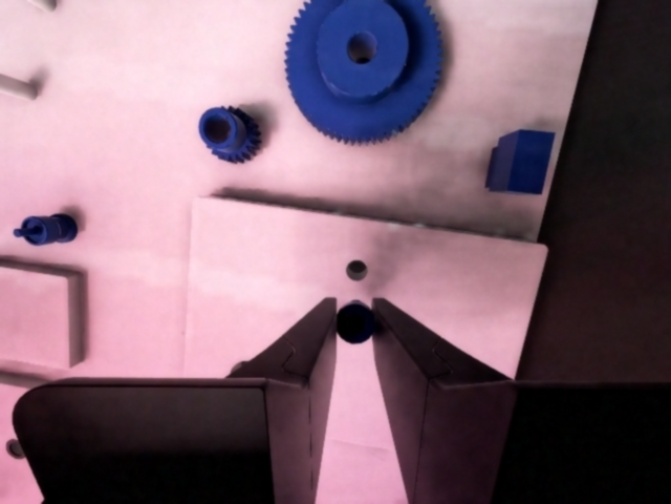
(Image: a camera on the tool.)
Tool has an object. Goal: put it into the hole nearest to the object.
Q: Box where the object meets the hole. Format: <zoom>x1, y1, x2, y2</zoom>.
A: <zoom>290, 230, 430, 370</zoom>
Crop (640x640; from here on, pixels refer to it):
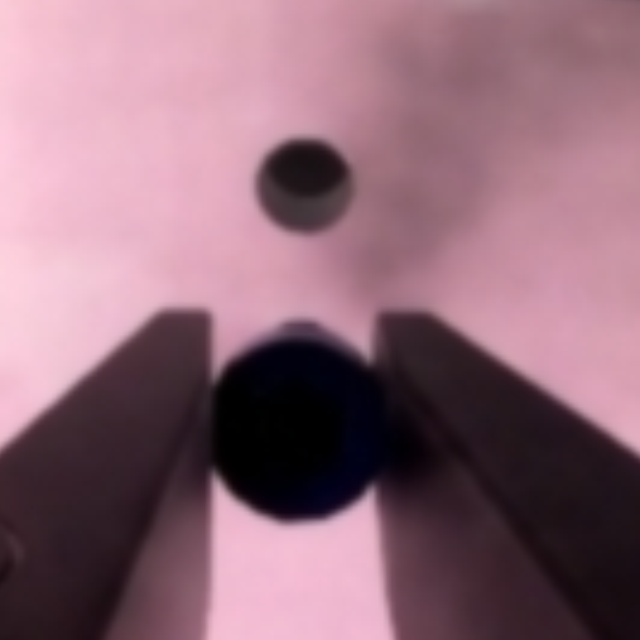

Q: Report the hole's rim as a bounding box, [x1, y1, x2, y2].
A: [257, 139, 353, 232]

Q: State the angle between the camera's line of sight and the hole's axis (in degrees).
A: 13°

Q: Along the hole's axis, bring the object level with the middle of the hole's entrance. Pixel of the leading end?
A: [302, 331]

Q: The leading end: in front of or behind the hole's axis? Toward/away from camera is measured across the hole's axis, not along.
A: Behind

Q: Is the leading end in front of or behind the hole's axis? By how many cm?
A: Behind, 1.42 cm

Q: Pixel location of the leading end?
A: [300, 366]

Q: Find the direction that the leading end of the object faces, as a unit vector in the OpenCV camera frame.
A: [0.07, 0.04, 1.00]

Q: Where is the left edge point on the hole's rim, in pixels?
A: [256, 183]

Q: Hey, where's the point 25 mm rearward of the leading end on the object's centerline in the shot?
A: [298, 417]

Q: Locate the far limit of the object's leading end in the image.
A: [298, 413]

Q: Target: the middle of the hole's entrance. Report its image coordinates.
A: [305, 186]

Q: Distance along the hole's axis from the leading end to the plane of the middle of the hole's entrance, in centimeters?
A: Unclear when looking along the axis: about 0.40 to 1.90 cm. A look from the side would settle it.

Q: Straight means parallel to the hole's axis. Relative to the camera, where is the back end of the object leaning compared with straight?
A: Toward the camera
